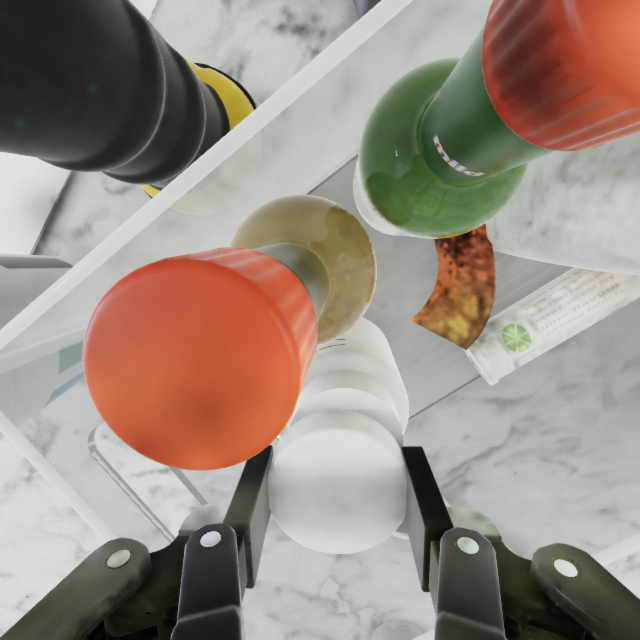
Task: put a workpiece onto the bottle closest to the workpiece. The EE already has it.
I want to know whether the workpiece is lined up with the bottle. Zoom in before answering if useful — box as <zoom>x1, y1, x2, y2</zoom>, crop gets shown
<zoom>180, 300, 450, 570</zoom>
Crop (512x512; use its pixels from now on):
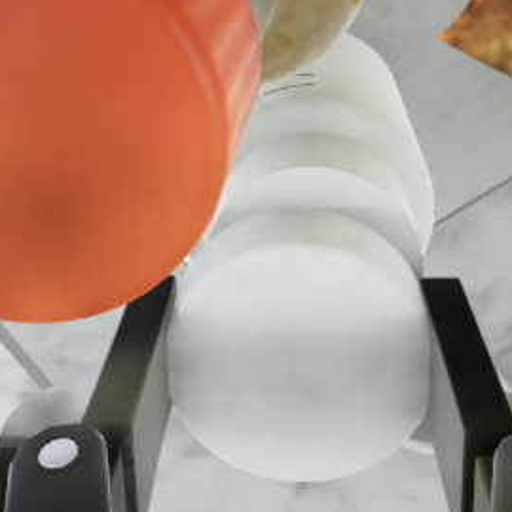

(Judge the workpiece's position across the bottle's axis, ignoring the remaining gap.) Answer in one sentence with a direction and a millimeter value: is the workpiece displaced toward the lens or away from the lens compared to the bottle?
It is displaced 10.2 mm away from the lens.

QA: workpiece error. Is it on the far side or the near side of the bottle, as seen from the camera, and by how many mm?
Far side, 10.2 mm
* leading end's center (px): [298, 321]
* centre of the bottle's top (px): [313, 268]
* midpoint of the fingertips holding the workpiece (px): [298, 317]
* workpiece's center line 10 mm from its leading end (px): [298, 356]
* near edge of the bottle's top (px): [316, 166]
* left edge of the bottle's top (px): [204, 262]
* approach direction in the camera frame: [0.07, -0.23, 0.97]
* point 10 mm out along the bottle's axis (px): [312, 299]
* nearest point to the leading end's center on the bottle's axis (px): [312, 273]
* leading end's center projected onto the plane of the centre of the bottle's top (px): [298, 315]
